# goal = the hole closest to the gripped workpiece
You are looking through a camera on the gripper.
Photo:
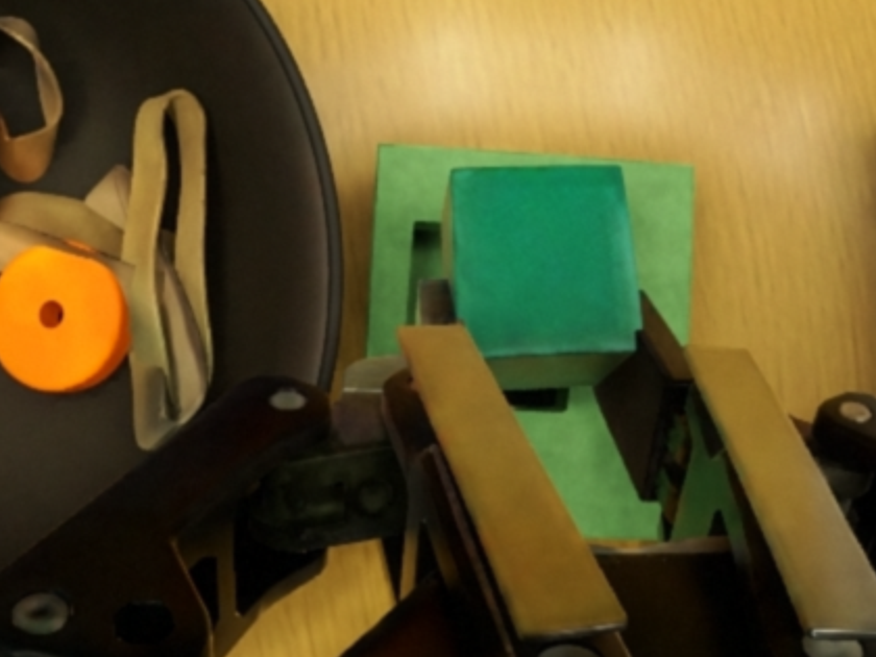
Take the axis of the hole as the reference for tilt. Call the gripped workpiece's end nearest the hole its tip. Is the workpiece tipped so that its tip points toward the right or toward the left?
Its tip points toward the left.
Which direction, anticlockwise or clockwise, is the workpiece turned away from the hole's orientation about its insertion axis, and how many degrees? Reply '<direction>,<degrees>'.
anticlockwise,5.0
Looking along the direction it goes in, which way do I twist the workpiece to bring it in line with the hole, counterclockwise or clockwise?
Twist it 5.0° clockwise.
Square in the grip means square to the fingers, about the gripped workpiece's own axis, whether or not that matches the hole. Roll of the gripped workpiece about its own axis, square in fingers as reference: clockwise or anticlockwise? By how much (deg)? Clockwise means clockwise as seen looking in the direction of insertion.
Anticlockwise, 3.2°
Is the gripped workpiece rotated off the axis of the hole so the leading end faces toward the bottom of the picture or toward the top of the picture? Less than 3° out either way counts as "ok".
Down
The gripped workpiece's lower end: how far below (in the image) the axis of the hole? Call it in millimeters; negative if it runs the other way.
-2.7
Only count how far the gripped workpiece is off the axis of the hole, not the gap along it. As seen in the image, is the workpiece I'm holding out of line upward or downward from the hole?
upward
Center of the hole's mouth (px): x=490, y=317
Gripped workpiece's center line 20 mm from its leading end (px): x=540, y=266
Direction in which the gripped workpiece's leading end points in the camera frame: [0.03, 0.34, 0.94]
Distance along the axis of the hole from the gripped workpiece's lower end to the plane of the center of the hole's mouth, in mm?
Can't tell exactly when looking along the axis: roughly 0 to 15 mm. A look from the side would help.
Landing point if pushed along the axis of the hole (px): x=518, y=303
